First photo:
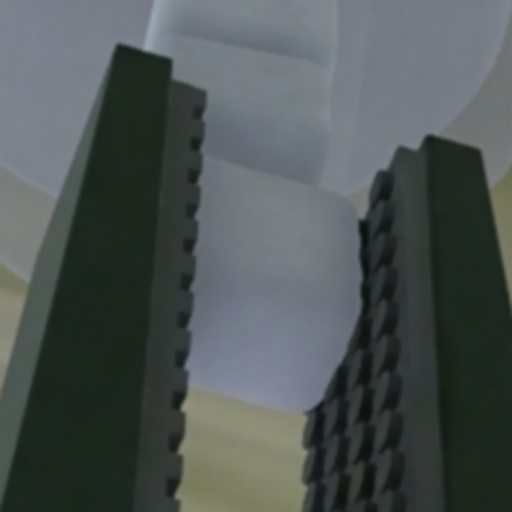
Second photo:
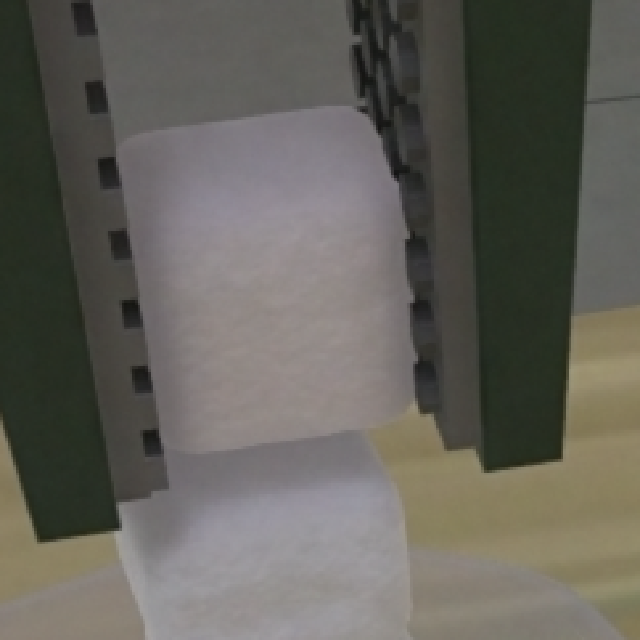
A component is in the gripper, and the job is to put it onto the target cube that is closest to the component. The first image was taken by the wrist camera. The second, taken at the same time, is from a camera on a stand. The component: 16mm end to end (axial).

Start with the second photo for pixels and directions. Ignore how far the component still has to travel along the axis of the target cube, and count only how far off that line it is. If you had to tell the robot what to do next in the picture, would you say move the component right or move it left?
I'd say move it left.
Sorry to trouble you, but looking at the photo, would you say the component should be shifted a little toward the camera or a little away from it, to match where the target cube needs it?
toward
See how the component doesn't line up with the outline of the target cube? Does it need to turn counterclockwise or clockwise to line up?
counterclockwise
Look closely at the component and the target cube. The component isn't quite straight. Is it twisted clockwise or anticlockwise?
clockwise
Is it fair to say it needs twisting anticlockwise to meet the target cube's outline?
Yes
